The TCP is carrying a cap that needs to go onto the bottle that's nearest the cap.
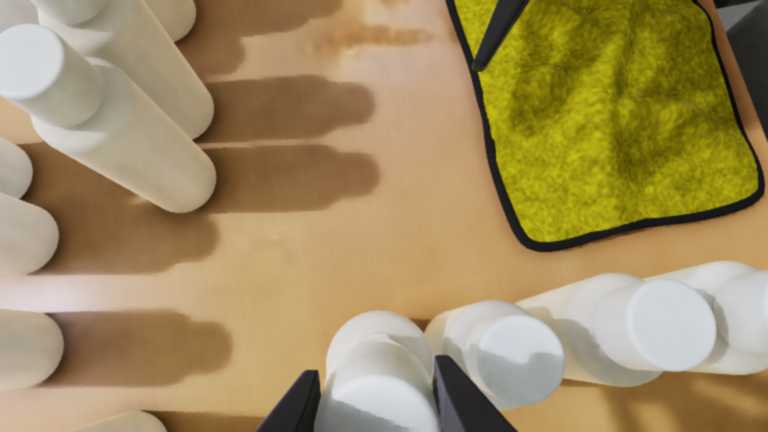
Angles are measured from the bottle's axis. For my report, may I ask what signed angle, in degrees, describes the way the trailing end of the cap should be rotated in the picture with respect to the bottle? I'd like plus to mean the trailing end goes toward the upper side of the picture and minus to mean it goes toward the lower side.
+15°
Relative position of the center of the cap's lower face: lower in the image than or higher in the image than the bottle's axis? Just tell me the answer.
lower
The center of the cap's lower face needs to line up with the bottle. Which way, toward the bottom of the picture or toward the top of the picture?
up
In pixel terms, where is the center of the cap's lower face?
(377, 394)
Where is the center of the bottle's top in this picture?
(379, 372)
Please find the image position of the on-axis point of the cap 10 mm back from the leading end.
(377, 412)
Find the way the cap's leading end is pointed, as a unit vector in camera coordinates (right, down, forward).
[-0.01, -0.04, 1.00]
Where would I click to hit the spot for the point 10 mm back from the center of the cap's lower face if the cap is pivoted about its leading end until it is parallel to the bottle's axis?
(377, 400)
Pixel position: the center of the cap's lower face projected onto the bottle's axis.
(379, 381)
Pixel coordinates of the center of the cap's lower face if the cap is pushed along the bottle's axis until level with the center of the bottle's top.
(378, 383)
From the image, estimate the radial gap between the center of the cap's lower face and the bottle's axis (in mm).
3.0 mm
